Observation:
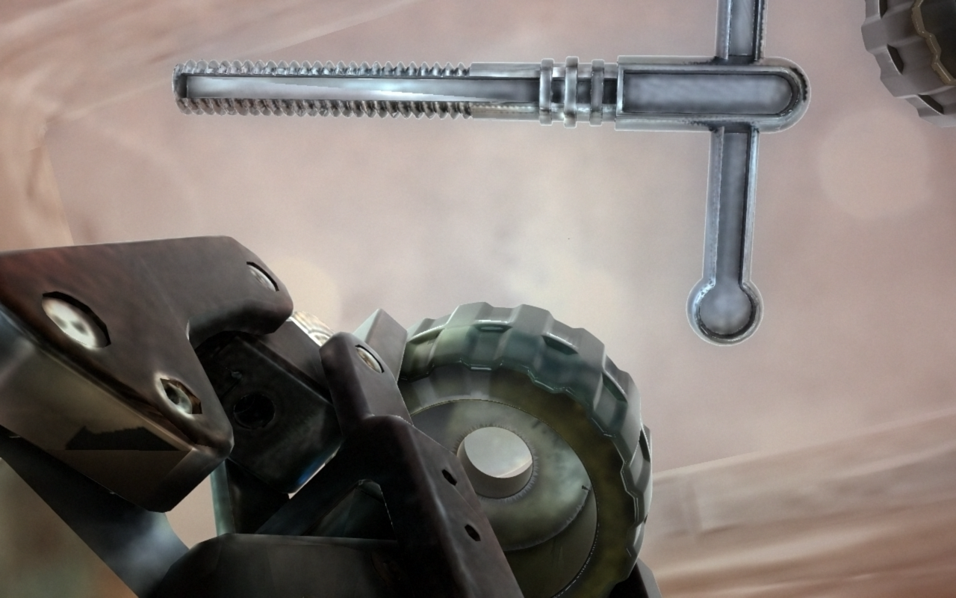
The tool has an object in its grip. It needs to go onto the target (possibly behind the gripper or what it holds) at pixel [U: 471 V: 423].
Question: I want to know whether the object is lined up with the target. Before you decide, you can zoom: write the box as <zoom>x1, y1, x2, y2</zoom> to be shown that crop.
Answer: <zoom>370, 198, 770, 598</zoom>
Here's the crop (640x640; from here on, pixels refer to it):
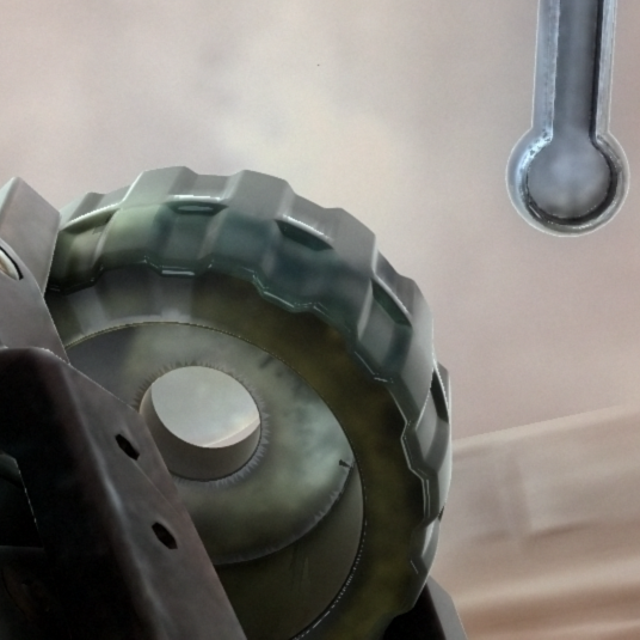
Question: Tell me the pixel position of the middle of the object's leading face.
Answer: (209, 390)
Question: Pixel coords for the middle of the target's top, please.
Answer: (163, 360)
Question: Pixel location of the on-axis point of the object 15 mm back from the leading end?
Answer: (192, 442)
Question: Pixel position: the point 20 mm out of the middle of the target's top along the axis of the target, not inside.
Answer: (150, 413)
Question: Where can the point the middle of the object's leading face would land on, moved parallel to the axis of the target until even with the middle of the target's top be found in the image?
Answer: (212, 376)
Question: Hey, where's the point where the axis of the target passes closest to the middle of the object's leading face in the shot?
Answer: (159, 374)
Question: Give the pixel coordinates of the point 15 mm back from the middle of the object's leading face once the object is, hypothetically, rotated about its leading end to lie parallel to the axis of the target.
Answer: (203, 433)
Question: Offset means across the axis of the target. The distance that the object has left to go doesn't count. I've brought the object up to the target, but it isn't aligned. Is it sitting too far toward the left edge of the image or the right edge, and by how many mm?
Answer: The right edge, 6.7 mm
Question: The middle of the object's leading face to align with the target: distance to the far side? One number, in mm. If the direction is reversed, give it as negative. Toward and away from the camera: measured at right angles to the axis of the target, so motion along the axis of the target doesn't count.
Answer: -0.8
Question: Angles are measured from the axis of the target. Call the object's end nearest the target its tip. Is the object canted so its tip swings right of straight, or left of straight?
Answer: Right
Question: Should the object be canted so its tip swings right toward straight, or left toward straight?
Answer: Left
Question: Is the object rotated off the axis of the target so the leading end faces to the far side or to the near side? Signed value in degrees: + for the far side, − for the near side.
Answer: -6
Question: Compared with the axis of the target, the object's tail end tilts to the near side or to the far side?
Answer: far side
